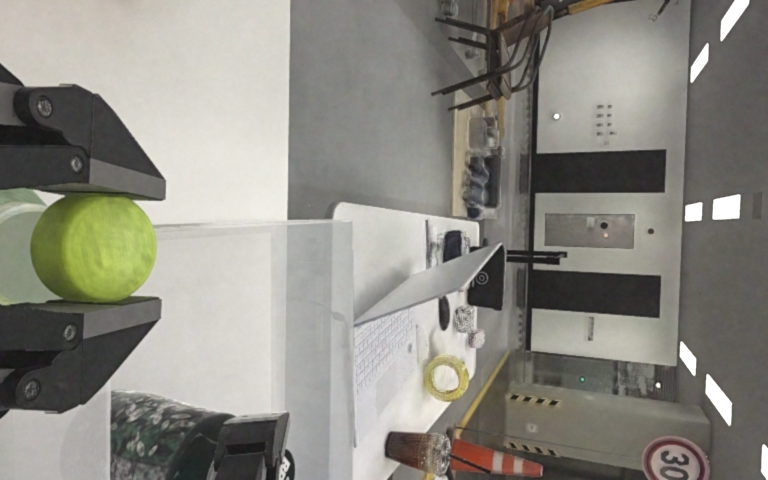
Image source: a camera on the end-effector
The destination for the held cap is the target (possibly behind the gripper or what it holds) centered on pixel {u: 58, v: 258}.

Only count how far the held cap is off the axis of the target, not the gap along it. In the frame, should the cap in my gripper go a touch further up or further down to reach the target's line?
down
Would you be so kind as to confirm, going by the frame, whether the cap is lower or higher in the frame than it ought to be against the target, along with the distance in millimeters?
Higher, 4 mm
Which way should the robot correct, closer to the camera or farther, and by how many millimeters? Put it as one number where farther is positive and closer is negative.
-5 mm
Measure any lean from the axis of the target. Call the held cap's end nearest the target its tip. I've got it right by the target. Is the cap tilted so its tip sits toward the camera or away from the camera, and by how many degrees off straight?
Tip away from the camera, 2.9°
